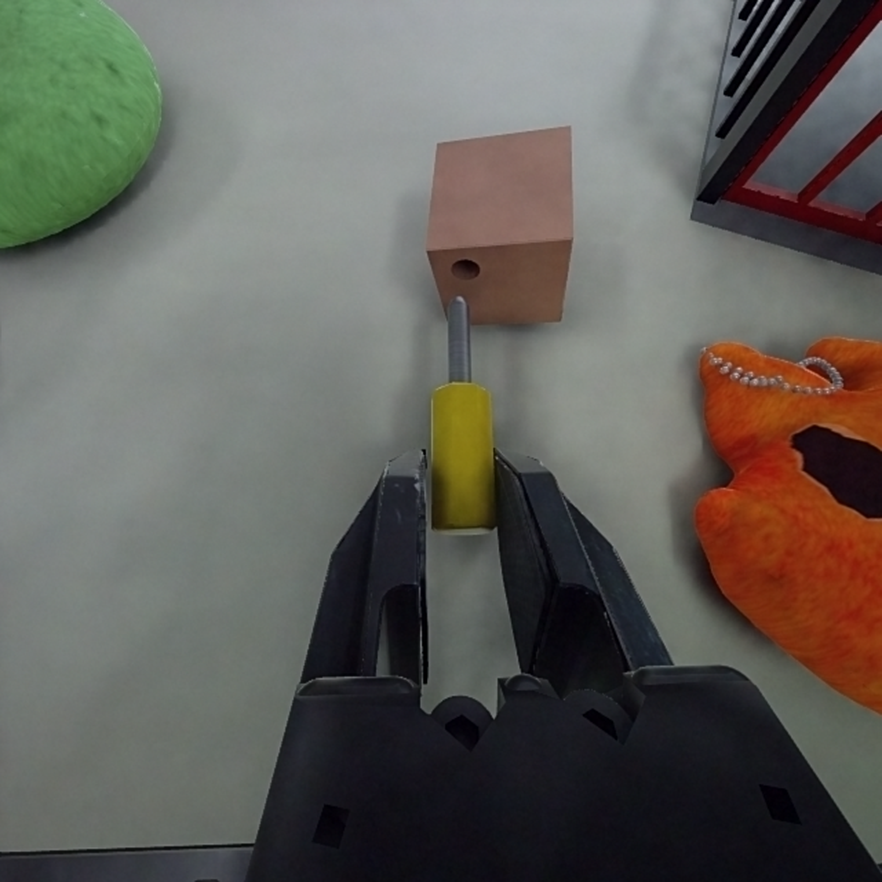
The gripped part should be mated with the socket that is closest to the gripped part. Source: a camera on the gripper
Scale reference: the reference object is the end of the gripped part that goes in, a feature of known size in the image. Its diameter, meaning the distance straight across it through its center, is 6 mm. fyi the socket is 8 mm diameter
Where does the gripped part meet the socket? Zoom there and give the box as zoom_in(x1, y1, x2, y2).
zoom_in(340, 190, 540, 390)
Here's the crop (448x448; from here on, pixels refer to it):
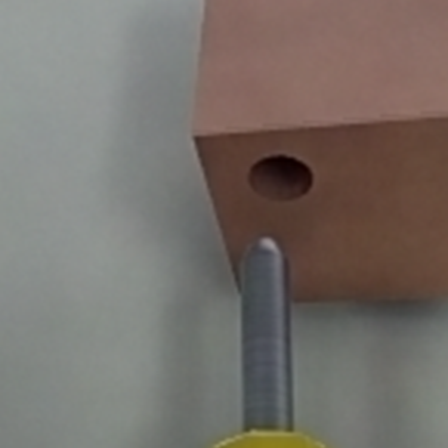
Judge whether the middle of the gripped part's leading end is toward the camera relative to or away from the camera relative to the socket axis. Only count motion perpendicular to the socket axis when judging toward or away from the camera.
Away
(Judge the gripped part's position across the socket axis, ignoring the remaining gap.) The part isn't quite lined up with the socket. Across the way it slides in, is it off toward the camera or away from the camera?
away
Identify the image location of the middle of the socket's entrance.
[280, 179]
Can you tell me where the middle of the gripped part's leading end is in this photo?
[264, 246]
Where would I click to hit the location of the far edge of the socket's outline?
[278, 201]
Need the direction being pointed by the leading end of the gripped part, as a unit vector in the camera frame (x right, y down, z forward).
[0.00, -0.95, 0.32]
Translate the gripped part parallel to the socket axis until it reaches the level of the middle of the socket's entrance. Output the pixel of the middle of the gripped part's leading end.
[268, 195]
